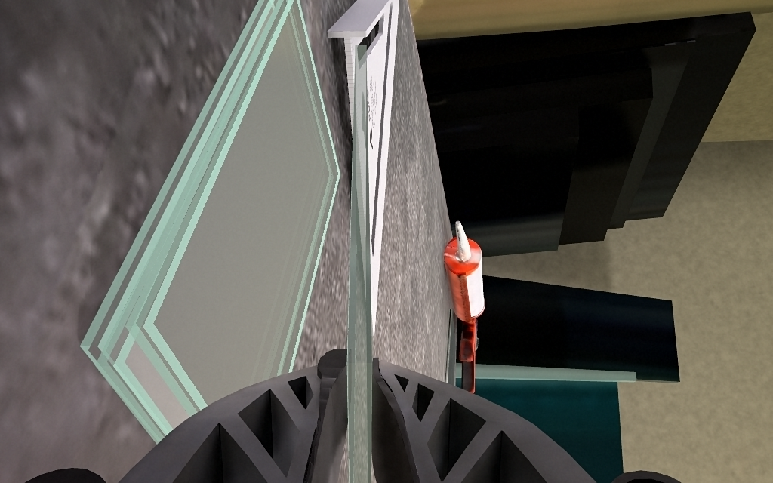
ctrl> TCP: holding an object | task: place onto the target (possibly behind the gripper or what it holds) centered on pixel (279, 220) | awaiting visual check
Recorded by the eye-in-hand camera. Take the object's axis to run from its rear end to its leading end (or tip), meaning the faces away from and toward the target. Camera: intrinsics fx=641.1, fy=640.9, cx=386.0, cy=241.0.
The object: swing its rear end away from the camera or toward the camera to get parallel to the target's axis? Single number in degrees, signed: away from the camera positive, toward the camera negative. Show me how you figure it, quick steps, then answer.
If it were straight, the object would be seen about 77° from end-on
It's seen about 89° from end-on
Its rear end leans 89 - 77 = 12° away from the camera, so its leading end points toward the camera
So: -12
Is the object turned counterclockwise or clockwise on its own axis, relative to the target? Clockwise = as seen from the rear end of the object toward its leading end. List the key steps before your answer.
Across its leading end, its midline runs from [352, 143] to [354, 386]
Matched to the target, that would run from [352, 165] to [355, 363]
So it's rolled about 13° clockwise
So: clockwise
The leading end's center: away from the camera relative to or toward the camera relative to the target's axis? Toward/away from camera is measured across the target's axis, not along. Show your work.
Leading end at [353, 281], target at [279, 220]
Gap along the axis ≈ 29.2 mm
Pushed straight on, it lands at [259, 280]
Its miss has a component of 20.3 px toward the camera
Scale that way ≈ 1.12 px/mm
Offset = 20.3 / 1.12 = 18.1 mm
So: toward
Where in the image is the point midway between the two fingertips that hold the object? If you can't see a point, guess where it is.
[359, 409]
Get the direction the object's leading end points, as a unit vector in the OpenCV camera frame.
[-1.00, 0.00, -0.04]
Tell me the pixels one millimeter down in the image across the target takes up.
3.0
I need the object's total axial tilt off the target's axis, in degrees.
12°
